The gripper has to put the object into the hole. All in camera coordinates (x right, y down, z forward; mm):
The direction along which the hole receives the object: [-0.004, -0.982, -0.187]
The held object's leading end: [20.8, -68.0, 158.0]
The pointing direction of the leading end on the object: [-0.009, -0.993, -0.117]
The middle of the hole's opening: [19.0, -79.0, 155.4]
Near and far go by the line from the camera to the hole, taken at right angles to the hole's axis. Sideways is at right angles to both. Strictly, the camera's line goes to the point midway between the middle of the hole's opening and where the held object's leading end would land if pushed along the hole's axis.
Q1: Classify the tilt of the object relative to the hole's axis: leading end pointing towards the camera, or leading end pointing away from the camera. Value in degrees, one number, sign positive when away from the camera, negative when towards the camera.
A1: +4

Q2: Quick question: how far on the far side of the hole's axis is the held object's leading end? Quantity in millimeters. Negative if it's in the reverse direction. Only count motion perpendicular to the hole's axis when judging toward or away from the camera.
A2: +0.7

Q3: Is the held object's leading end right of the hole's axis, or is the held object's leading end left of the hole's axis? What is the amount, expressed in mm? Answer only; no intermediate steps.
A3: 1.7 mm right

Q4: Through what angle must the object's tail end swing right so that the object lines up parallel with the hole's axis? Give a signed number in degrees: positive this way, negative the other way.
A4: -1
